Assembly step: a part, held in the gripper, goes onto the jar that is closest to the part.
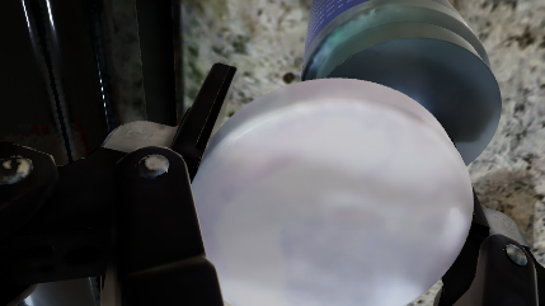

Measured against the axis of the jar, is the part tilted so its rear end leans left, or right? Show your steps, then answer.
Leading end at (330, 196)
10 mm back along its center line: (333, 225)
If it were straight, that would be at (330, 230)
The difference has a component of 3.5 px right
At about 4.33 px/mm, that's 3.5 / 4.33 = 0.8 mm
Its rear end leans asin(0.8 / 10) = 5° that way, so its leading end points left
So: right

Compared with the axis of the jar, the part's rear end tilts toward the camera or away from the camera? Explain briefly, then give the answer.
If it were straight, the part would be seen about 49° from end-on
It's seen about 40° from end-on
Its rear end leans 49 - 40 = 9° toward the camera, so its leading end points away from the camera
So: toward

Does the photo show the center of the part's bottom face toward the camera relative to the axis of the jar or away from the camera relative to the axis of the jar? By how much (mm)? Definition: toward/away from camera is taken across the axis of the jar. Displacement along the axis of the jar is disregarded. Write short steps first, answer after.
Leading end at (330, 196), jar at (405, 123)
Gap along the axis ≈ 22.5 mm
Pushed straight on, it lands at (330, 137)
Its miss has a component of 3.2 px away from the camera
Scale that way ≈ 2.55 px/mm
Offset = 3.2 / 2.55 = 1.3 mm
So: away, 1.3 mm

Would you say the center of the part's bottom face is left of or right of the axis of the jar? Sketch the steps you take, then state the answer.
Leading end at (330, 196), jar at (405, 123)
Gap along the axis ≈ 22.5 mm
Pushed straight on, it lands at (330, 137)
Its miss has a component of 76.0 px left
Scale that way ≈ 3.28 px/mm
Offset = 76.0 / 3.28 = 23.2 mm
So: left
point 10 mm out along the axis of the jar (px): (411, 146)
